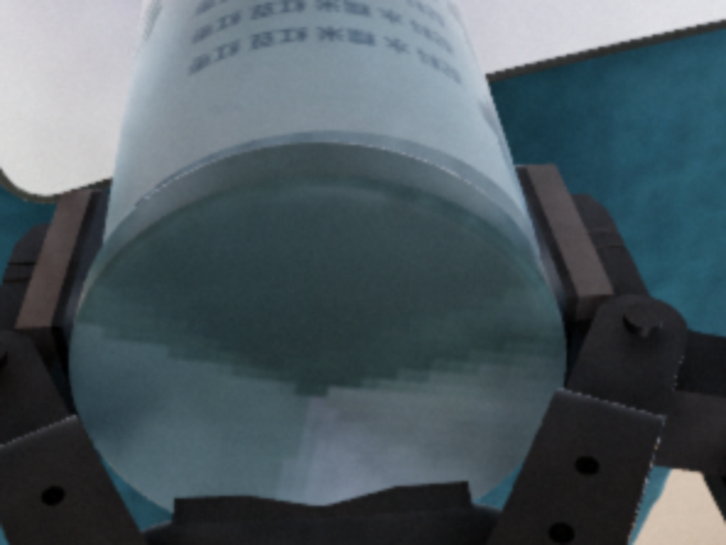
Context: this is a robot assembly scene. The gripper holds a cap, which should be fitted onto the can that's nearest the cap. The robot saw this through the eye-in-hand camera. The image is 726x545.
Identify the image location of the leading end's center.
(316, 349)
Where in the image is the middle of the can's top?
(321, 308)
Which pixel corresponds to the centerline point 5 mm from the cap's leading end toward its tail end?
(317, 373)
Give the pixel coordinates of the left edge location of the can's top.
(101, 321)
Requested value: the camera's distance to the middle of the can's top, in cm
13.6 cm
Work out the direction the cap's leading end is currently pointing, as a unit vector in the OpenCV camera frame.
[-0.06, -0.61, 0.79]
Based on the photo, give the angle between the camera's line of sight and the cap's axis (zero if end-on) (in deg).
41.8
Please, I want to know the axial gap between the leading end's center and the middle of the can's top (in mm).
8.0
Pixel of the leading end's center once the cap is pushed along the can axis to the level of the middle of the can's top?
(314, 306)
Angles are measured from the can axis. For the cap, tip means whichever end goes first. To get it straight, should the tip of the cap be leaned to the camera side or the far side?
Lean it 9.6° to the camera side.
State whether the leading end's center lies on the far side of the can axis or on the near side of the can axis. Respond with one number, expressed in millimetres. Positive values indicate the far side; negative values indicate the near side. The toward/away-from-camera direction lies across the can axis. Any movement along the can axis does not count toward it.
-0.5
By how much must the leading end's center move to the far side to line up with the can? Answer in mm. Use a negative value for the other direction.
0.5
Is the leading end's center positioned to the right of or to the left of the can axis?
left
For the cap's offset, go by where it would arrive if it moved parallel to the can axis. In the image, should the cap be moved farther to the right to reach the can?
Yes
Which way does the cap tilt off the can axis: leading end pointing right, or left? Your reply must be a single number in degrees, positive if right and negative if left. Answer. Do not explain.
1.0
